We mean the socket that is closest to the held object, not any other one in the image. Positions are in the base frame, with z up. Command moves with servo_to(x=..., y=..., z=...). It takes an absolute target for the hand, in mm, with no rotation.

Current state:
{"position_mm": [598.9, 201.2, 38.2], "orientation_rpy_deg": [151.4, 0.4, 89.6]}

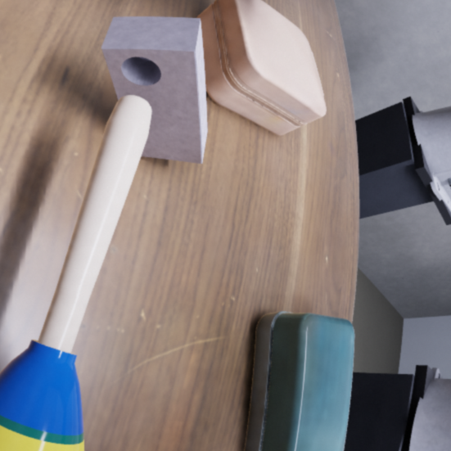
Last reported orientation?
[151.4, 0.4, 89.6]
